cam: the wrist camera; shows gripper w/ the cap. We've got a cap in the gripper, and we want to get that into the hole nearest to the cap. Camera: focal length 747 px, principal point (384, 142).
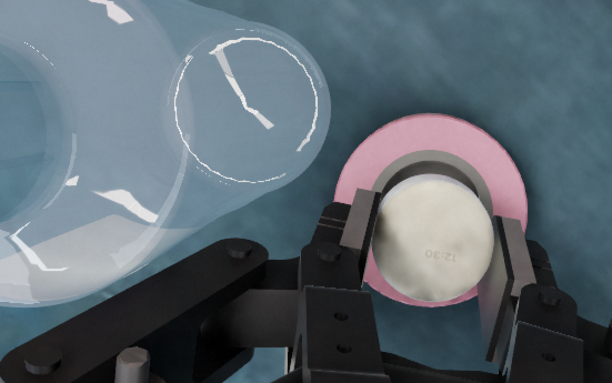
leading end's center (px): (430, 230)
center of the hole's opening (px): (429, 212)
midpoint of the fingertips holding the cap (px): (429, 245)
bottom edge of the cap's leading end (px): (429, 286)
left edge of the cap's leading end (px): (373, 230)
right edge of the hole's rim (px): (482, 212)
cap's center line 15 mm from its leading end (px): (433, 239)
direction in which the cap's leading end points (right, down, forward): [0.01, -0.05, 1.00]
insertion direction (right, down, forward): [0.05, -0.08, 1.00]
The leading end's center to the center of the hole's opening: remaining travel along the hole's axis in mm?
Hard to tell from nearly end-on: roughly 23 to 48 mm. A look from the side would help.
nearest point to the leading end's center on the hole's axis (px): (430, 231)
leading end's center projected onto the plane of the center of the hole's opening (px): (429, 210)
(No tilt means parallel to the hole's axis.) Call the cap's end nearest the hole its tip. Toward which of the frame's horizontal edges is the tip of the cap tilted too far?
Toward the bottom edge
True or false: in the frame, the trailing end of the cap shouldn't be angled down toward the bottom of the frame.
False
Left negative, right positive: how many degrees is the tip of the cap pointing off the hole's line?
-2°
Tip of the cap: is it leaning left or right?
Left.
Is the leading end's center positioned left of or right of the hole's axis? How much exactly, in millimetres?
left, 0.1 mm
